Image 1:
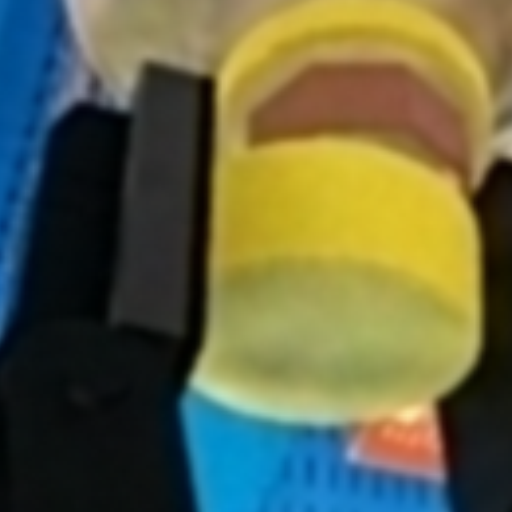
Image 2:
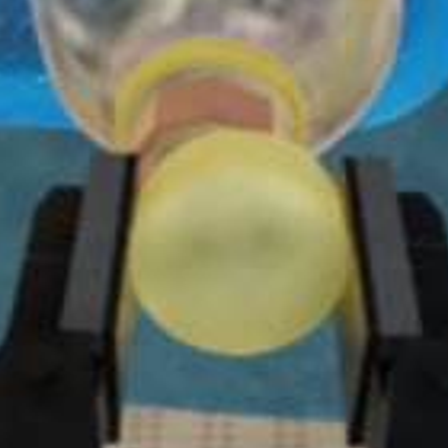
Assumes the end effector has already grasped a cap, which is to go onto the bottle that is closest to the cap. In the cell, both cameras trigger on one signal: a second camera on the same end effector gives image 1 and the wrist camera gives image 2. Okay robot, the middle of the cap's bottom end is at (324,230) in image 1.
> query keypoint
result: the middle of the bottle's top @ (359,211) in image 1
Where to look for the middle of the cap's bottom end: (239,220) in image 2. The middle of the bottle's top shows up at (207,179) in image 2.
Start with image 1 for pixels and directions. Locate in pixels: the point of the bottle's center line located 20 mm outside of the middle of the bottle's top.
(372,353)
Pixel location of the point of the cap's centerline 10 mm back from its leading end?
(320,318)
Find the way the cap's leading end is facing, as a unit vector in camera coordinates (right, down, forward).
[0.02, -0.84, 0.54]
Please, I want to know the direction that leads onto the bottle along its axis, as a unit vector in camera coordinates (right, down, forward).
[-0.06, -0.70, 0.71]
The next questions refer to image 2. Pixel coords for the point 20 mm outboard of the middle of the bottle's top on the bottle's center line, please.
(202,272)
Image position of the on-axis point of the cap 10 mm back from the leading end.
(238,253)
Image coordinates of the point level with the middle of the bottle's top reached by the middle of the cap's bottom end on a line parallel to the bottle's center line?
(239,191)
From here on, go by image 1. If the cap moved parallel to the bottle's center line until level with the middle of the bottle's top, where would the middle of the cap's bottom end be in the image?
(321,185)
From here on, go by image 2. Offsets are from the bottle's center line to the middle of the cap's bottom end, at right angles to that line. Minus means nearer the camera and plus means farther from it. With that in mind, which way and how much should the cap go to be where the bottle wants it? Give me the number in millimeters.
-2.0 mm
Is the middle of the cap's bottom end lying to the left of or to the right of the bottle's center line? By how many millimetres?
4.7 mm right
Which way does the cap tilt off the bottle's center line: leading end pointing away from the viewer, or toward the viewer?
away
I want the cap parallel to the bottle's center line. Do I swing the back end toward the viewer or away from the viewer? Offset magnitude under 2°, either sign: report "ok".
away
